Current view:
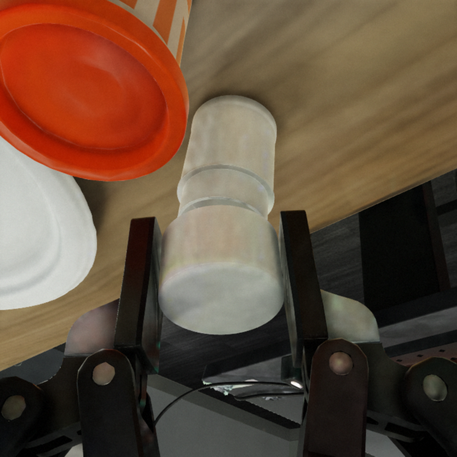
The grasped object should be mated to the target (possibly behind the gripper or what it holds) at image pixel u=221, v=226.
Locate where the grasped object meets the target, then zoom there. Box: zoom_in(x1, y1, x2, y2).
zoom_in(100, 60, 380, 340)
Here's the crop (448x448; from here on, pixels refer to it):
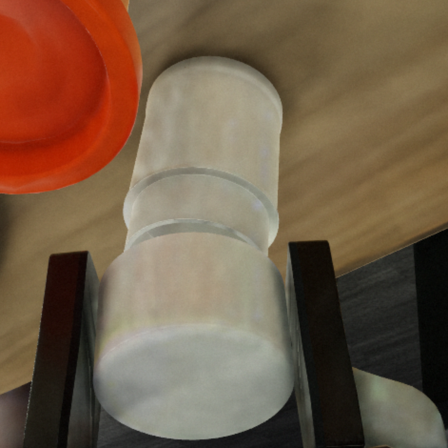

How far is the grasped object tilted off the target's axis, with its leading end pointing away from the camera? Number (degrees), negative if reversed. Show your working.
Leading end at (191, 296)
20 mm back along its center line: (193, 393)
If it were straight, that would be at (177, 398)
The difference has a component of 6.4 px towards the camera
At about 2.89 px/mm, that's 6.4 / 2.89 = 2.2 mm
Its rear end leans asin(2.2 / 20) = 6° that way, so its leading end points away from the camera
=> 6

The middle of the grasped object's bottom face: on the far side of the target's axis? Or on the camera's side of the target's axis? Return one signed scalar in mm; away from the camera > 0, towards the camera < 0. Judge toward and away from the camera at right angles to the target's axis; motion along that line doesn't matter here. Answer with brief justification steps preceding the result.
Leading end at (191, 296), target at (194, 266)
Gap along the axis ≈ 17.8 mm
Pushed straight on, it lands at (202, 219)
Its miss has a component of 47.6 px towards the camera
Scale that way ≈ 3.14 px/mm
Offset = 47.6 / 3.14 = 15.2 mm
=> -15.2

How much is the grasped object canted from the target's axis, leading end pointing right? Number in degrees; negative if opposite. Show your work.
Leading end at (191, 296)
20 mm back along its center line: (193, 393)
If it were straight, that would be at (177, 398)
The difference has a component of 15.1 px right
At about 6.26 px/mm, that's 15.1 / 6.26 = 2.4 mm
Its rear end leans asin(2.4 / 20) = 7° that way, so its leading end points left
=> -7

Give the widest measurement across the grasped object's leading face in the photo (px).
186 px

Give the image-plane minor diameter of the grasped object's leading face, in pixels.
121 px

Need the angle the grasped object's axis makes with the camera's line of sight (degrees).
50 degrees

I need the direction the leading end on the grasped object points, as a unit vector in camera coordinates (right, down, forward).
[-0.03, -0.74, 0.67]

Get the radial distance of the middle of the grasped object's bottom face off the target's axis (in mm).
15.2 mm

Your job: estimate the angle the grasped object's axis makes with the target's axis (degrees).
9 degrees
